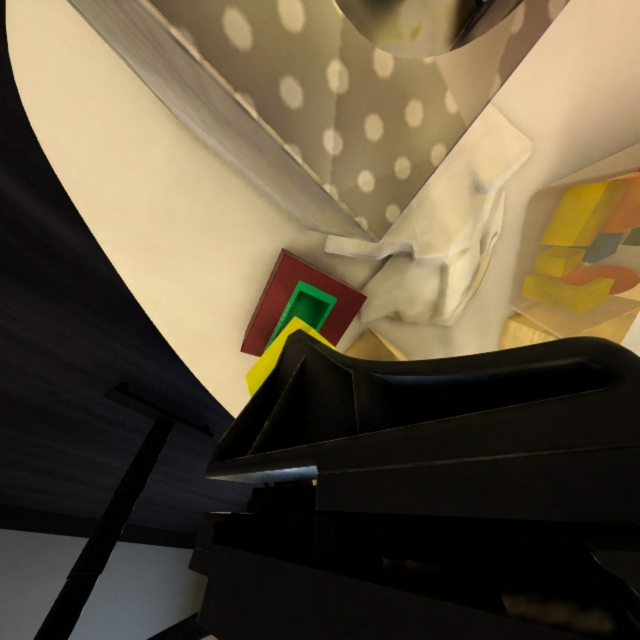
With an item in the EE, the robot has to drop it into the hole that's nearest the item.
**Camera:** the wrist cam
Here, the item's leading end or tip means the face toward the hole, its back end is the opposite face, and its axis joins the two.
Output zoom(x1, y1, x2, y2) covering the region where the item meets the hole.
zoom(200, 260, 360, 420)
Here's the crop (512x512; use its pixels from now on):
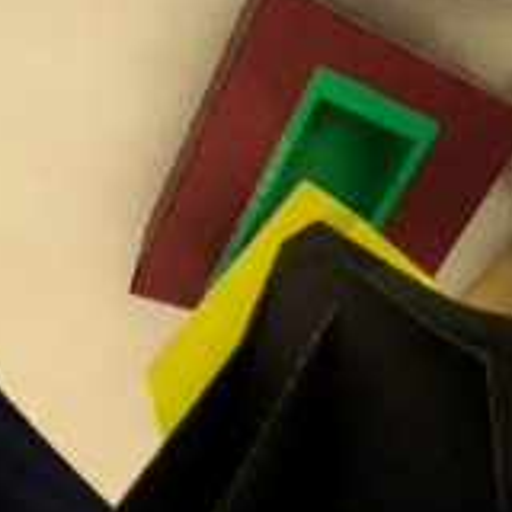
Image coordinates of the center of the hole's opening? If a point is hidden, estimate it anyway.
(319, 210)
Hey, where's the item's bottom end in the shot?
(268, 301)
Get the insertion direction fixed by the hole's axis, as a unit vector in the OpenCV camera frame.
[-0.22, -0.45, 0.87]
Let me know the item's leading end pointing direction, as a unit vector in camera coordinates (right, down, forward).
[-0.48, -0.28, 0.83]
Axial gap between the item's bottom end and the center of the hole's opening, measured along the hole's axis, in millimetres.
25 mm
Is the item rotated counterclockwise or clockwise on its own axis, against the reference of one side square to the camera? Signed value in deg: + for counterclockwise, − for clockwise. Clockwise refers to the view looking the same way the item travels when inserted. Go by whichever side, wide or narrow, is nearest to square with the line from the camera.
17
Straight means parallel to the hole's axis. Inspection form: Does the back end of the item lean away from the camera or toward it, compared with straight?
The back end leans 7° toward the camera.
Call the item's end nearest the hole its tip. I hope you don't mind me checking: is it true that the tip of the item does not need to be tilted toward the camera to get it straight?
No
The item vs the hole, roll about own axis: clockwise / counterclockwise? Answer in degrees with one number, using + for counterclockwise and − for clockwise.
-19
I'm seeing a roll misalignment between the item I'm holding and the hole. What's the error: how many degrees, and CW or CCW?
19° CW
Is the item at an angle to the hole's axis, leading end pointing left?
Yes
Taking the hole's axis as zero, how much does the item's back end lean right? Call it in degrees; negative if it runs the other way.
17
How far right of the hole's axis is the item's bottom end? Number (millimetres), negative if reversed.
-17
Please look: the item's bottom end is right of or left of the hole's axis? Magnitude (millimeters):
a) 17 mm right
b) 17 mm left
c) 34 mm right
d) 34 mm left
b
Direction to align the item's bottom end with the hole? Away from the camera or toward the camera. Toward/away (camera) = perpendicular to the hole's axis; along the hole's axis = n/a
Toward
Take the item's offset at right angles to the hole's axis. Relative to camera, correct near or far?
Near
